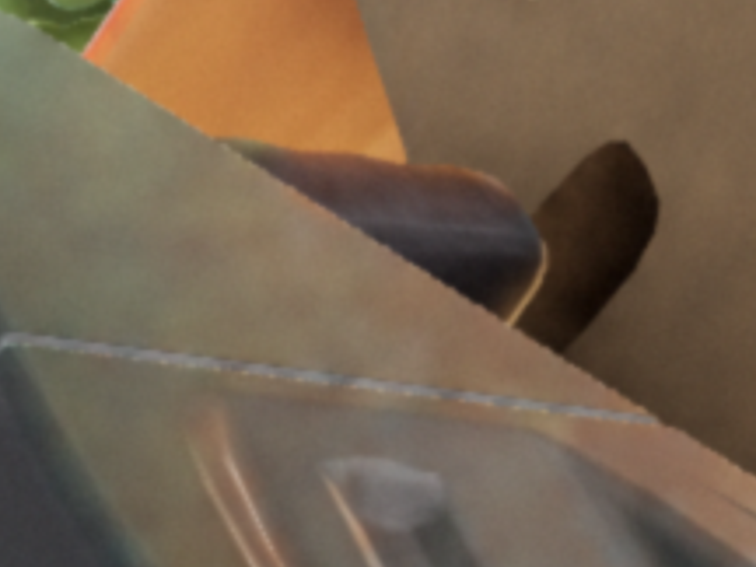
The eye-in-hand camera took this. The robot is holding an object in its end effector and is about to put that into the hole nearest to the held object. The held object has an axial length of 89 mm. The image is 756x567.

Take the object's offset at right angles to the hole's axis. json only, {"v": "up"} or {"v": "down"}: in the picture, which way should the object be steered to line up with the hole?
{"v": "up"}

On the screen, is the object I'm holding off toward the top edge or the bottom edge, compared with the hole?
bottom

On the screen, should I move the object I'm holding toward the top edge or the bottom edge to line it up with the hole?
top

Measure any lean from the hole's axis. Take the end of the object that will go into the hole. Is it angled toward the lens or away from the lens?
Away from the lens

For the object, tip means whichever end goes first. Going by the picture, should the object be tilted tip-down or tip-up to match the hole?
tip-down

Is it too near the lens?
No

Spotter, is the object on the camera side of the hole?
No
